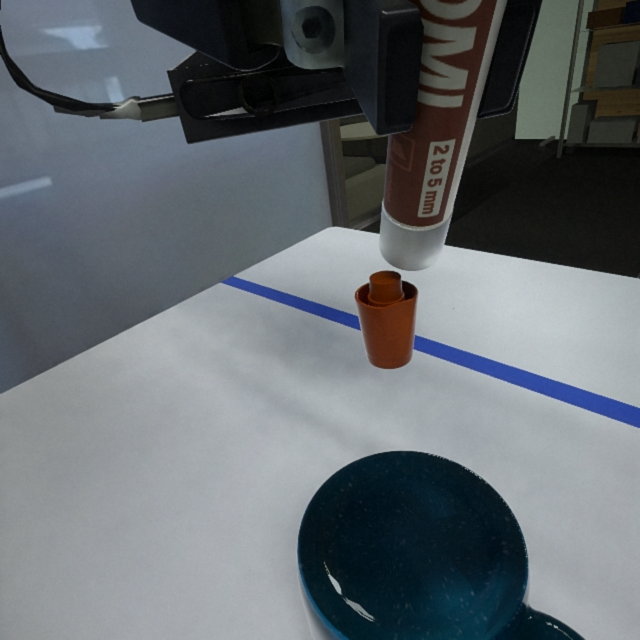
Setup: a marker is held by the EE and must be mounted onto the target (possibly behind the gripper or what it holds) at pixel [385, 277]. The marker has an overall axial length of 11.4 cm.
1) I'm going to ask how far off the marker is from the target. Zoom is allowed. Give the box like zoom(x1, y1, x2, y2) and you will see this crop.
zoom(310, 130, 520, 340)
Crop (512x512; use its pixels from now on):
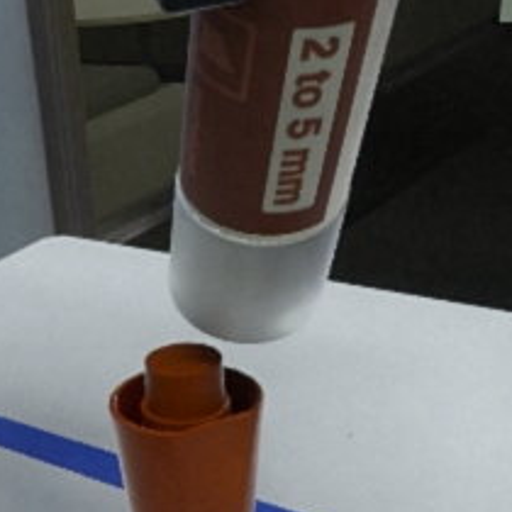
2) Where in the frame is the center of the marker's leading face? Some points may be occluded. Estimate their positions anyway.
(244, 284)
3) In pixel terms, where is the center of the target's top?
(183, 358)
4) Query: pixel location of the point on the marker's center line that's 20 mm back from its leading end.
(266, 154)
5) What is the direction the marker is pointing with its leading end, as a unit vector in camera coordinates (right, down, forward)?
[0.06, 0.52, 0.85]
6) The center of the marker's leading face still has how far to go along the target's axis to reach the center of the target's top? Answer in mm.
7.4 mm
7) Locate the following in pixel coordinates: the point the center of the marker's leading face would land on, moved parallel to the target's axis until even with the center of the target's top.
(245, 342)
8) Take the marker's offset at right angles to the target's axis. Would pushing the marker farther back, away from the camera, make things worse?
Yes
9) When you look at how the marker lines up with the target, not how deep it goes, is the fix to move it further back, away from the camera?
No
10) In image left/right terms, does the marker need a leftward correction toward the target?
Yes
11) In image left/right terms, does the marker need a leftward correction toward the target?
Yes
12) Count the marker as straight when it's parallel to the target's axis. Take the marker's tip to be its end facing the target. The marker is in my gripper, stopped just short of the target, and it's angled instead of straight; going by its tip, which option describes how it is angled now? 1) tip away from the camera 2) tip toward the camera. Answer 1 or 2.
1
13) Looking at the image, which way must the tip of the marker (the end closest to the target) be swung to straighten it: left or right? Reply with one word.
right
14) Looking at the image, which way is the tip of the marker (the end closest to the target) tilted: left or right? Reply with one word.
left
